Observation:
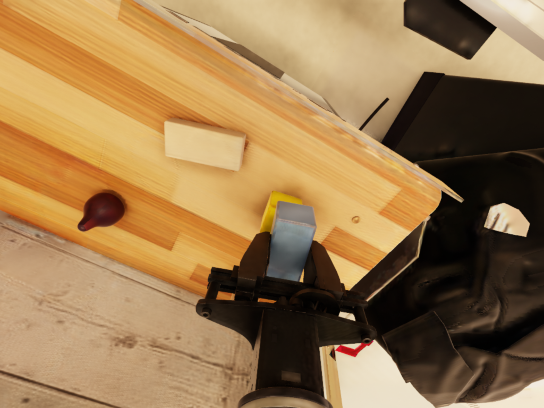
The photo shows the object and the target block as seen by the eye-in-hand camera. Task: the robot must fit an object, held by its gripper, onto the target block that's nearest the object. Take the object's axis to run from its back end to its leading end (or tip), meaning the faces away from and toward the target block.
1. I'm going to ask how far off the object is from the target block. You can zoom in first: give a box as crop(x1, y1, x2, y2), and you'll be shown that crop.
crop(250, 160, 360, 270)
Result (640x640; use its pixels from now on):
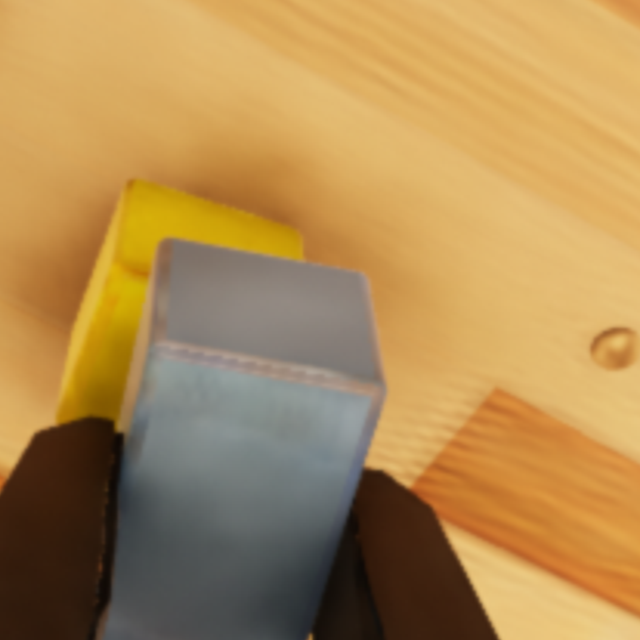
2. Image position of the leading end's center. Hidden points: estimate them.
(219, 430)
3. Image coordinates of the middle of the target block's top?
(177, 381)
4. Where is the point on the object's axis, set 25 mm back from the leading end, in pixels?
(219, 542)
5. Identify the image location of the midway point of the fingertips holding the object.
(220, 506)
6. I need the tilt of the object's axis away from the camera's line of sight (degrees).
35 degrees
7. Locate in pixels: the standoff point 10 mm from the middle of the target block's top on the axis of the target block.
(174, 422)
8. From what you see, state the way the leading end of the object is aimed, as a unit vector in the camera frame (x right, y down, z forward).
[0.06, -0.48, 0.88]
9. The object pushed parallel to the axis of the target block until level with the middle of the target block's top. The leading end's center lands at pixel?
(220, 415)
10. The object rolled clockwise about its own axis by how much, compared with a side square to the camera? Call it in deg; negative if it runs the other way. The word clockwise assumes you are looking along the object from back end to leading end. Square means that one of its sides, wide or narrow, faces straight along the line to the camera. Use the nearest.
12
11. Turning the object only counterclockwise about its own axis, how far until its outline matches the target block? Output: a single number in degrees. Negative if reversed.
-8
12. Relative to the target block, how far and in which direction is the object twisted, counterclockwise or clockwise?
It's twisted 8° counterclockwise.
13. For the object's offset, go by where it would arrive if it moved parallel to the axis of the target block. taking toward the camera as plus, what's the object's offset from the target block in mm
-5.6 mm
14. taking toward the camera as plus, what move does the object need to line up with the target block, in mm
+5.6 mm
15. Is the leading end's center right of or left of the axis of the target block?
Right
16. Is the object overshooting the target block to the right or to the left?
right
